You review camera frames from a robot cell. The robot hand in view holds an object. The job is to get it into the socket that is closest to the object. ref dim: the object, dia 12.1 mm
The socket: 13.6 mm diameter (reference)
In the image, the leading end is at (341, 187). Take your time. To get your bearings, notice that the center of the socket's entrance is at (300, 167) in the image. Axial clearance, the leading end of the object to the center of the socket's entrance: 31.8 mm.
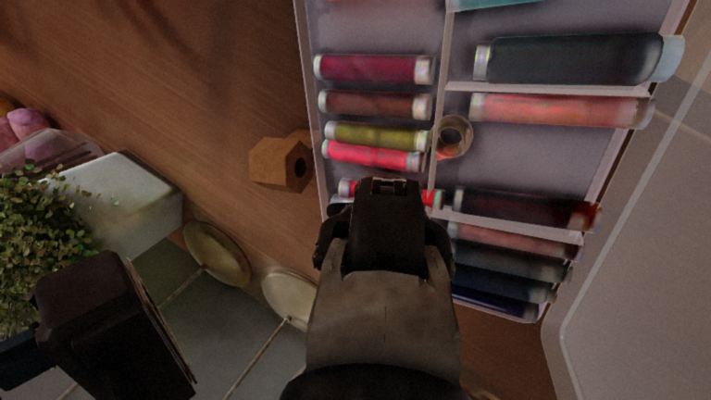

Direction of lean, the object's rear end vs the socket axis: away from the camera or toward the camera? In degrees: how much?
Away, 11.6 degrees
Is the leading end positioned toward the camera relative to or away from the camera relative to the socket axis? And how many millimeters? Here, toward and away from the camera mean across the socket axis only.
Away, 0.1 mm
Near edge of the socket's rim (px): (294, 166)
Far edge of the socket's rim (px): (306, 168)
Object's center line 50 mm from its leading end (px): (421, 197)
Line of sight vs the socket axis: 55.6 degrees
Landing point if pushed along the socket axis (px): (298, 181)
